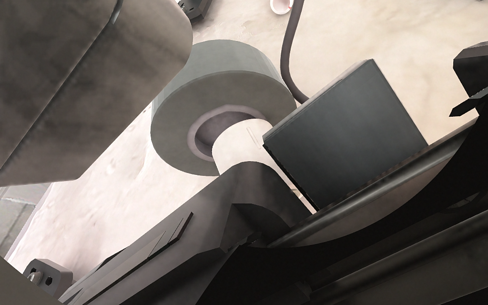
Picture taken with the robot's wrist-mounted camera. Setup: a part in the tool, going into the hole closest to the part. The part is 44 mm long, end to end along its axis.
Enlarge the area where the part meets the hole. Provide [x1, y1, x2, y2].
[170, 20, 340, 190]
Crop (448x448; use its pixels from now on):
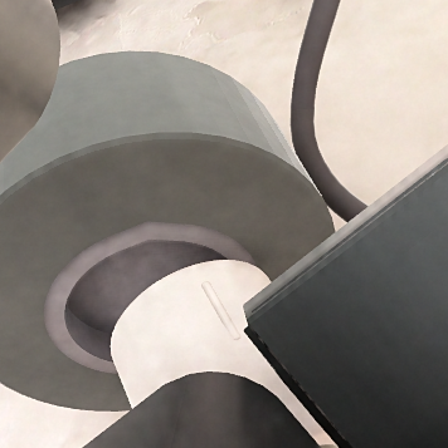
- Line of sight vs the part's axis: 56°

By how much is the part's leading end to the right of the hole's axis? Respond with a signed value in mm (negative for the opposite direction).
+7.6

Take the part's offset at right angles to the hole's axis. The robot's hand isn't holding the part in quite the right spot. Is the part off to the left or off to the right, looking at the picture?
It's off to the right.

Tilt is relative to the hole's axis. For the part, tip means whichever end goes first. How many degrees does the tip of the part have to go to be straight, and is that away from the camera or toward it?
3°, away from the camera
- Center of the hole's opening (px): (156, 310)
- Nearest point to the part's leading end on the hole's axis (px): (160, 327)
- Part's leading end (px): (192, 323)
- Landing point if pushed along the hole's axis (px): (187, 306)

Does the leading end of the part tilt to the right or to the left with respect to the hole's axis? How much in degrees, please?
9° left

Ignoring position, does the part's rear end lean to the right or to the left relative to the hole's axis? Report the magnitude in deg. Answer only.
9° right

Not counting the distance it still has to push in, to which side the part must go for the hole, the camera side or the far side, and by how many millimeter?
To the camera side, 1.6 mm.
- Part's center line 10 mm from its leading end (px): (209, 355)
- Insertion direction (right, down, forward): [-0.23, -0.78, 0.59]
